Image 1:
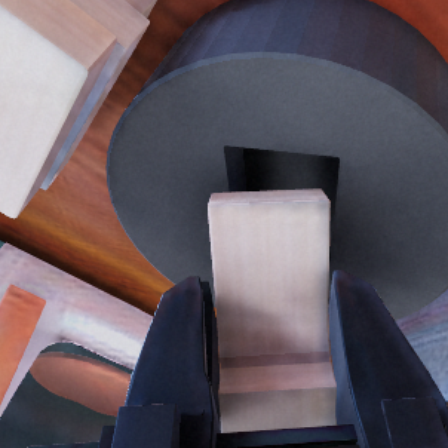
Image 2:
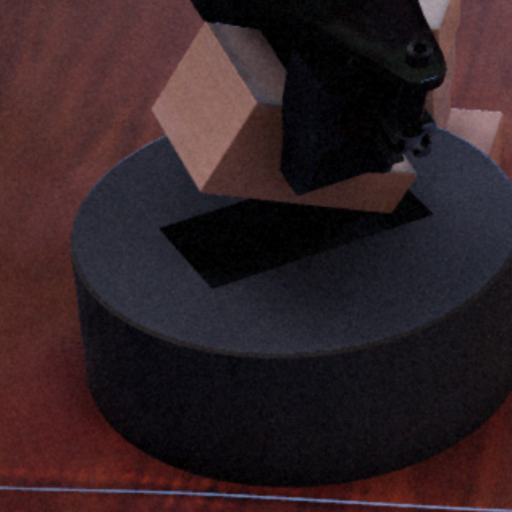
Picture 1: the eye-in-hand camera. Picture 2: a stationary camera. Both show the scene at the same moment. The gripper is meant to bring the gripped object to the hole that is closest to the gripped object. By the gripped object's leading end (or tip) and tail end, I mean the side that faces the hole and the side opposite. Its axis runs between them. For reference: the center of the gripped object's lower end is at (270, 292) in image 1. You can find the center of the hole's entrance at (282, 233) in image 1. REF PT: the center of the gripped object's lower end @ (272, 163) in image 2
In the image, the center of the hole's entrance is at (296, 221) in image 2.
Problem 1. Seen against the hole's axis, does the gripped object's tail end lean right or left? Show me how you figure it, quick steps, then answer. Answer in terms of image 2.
Leading end at (272, 163)
10 mm back along its center line: (292, 132)
If it were straight, that would be at (269, 128)
The difference has a component of 22.2 px right
At about 4.16 px/mm, that's 22.2 / 4.16 = 5.3 mm
Its tail end leans asin(5.3 / 10) = 32° that way, so its leading end points left
=> Right

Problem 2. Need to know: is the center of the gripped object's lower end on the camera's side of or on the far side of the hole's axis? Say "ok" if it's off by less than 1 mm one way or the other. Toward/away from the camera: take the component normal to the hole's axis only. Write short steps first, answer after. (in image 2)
Image 2: leading end at (272, 163), hole at (296, 221)
Image 1: leading end at (270, 292), hole at (282, 233)
Let g be the gap along the axis, d the offset away from image 2's camera, and s the offset to the right in image 2
s ≈ -4.8 mm
In image 2 it looks 14.5 mm out along the axis: 0.83 g + 0.55 d = 14.5
In image 1 it looks 1.0 mm across the axis (right is positive): -0.97 d + 0.23 s = 1.0
Solving: g = 18.9 mm, d = -2.2 mm
=> Camera's side

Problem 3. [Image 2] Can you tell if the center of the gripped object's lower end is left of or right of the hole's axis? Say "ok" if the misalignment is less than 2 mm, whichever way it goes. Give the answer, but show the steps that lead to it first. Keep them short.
Leading end at (272, 163), hole at (296, 221)
Gap along the axis ≈ 18.8 mm
Pushed straight in, it lands at (277, 227)
Its miss has a component of 19.5 px left
Scale that way ≈ 4.06 px/mm
Offset = 19.5 / 4.06 = 4.8 mm
=> Left

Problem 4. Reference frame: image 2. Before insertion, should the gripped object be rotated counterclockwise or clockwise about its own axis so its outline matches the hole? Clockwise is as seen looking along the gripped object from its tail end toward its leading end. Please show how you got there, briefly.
Across its leading end, its midline runs from (247, 122) to (298, 204)
Matched to the hole, that would run from (248, 122) to (296, 204)
So it's rolled about 2° counterclockwise
=> Clockwise
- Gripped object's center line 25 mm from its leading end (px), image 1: (275, 336)
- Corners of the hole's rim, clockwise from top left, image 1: (223, 145), (340, 157), (326, 298), (242, 286)
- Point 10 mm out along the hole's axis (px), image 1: (276, 257)
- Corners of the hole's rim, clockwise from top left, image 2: (158, 228), (375, 157), (434, 214), (211, 289)
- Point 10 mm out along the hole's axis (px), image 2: (294, 187)
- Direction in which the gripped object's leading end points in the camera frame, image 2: [-0.50, 0.72, 0.48]
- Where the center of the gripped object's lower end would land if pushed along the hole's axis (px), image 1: (282, 244)
